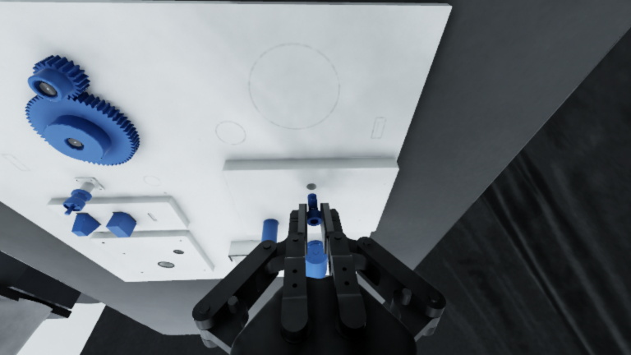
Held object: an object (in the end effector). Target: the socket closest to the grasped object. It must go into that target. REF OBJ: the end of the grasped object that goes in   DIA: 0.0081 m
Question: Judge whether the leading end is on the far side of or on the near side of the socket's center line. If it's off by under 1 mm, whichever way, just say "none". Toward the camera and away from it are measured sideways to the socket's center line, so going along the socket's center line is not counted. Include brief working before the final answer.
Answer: Leading end at (311, 195), socket at (311, 186)
Gap along the axis ≈ 7.5 mm
Pushed straight in, it lands at (311, 189)
Its miss has a component of 2.7 px to the far side
Scale that way ≈ 0.71 px/mm
Offset = 2.7 / 0.71 = 3.8 mm
So: far side
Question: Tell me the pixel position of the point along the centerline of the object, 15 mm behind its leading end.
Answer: (313, 209)
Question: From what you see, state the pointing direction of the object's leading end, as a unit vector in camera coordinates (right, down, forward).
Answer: [-0.08, -0.69, 0.72]
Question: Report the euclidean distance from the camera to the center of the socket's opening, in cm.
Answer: 22.0 cm
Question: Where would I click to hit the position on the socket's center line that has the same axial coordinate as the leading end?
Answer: (311, 193)
